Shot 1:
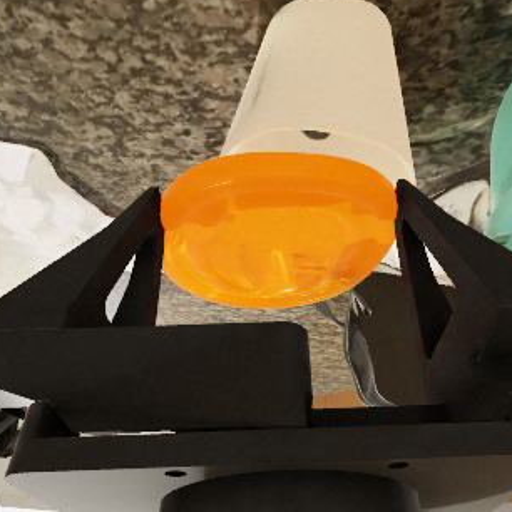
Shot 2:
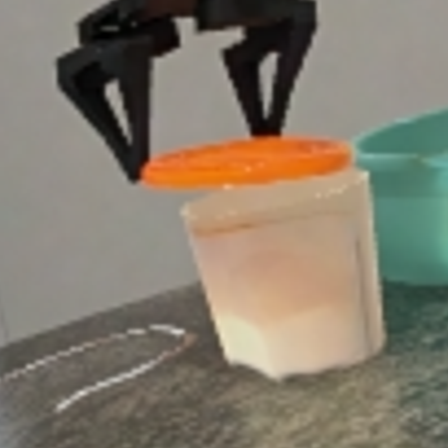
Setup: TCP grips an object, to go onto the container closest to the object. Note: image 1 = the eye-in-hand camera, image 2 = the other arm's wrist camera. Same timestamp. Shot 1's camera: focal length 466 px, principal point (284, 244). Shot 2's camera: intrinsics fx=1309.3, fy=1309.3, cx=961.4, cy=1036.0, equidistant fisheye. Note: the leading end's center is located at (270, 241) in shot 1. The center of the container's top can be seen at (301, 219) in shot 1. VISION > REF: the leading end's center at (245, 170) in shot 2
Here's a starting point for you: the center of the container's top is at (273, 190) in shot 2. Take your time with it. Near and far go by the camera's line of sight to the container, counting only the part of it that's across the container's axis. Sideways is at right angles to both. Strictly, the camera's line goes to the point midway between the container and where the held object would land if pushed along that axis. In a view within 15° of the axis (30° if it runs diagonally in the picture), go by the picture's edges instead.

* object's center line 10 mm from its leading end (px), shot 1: (271, 262)
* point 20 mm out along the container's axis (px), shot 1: (298, 256)
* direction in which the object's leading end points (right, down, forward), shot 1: [-0.03, -0.90, 0.44]
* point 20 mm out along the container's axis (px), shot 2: (268, 155)
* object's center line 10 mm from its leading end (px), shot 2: (245, 152)
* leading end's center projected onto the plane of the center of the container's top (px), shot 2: (250, 198)
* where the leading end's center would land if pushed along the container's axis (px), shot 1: (274, 212)
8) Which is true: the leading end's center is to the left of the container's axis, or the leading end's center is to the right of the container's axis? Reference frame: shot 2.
left
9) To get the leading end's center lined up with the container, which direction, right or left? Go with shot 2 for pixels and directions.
right
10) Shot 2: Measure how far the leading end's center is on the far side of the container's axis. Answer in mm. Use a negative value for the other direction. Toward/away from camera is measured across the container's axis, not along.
-4
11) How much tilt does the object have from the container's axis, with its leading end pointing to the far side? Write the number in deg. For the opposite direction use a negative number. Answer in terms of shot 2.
-1
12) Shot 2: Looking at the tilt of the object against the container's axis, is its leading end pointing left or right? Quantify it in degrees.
8 deg left
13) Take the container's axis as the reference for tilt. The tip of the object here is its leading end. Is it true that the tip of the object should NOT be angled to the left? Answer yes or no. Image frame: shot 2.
yes
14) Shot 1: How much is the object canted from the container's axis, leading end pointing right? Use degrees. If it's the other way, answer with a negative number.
-7
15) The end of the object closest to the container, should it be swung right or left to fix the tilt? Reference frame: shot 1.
It should be swung right.
